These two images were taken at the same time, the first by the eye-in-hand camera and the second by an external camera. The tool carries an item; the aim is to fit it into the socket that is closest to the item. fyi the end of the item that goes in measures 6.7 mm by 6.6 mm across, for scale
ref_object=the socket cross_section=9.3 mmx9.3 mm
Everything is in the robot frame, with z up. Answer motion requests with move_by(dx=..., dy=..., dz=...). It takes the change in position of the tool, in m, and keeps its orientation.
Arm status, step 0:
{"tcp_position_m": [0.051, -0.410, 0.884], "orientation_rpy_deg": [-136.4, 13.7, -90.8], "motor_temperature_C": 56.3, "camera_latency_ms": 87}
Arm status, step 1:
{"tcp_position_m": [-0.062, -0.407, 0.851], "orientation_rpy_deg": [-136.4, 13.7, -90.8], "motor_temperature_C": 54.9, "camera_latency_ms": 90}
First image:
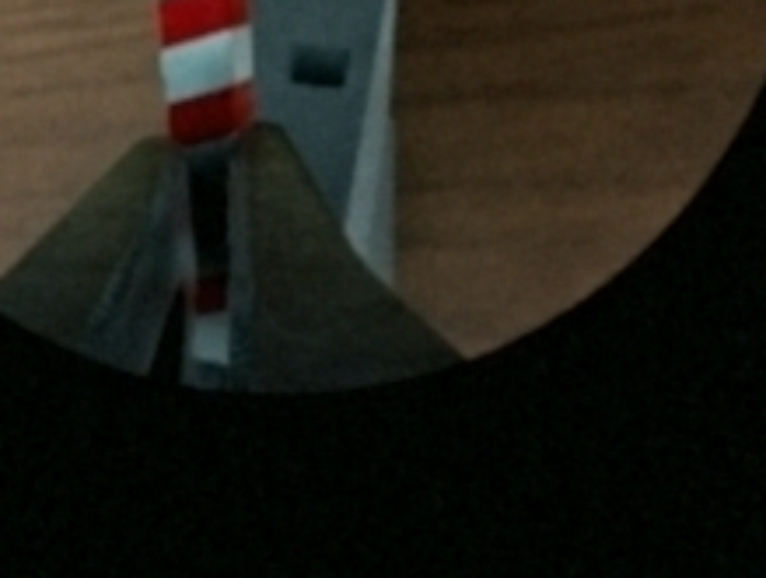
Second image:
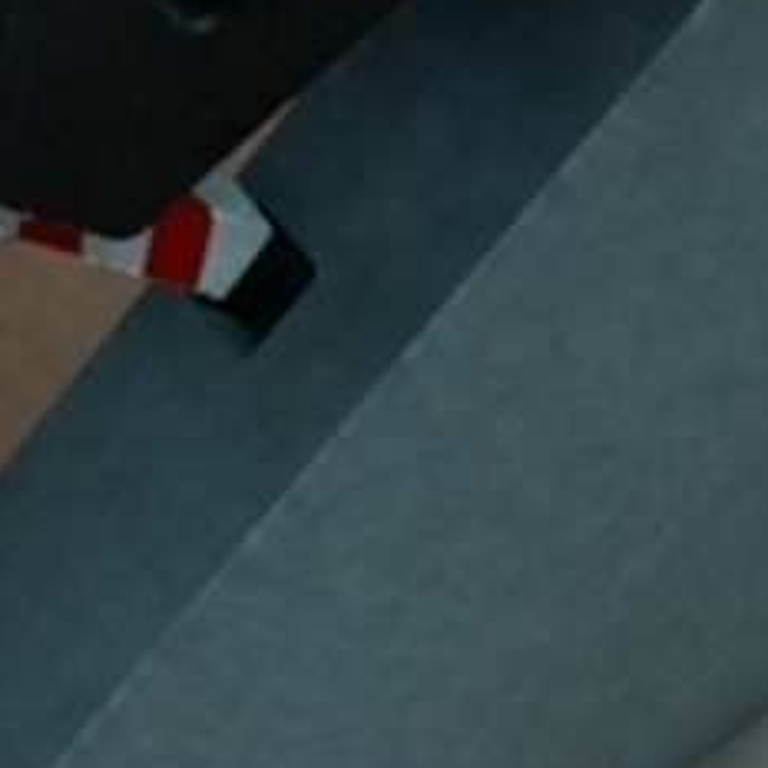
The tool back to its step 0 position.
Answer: move_by(dx=0.113, dy=-0.003, dz=0.033)
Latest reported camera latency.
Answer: 90 ms
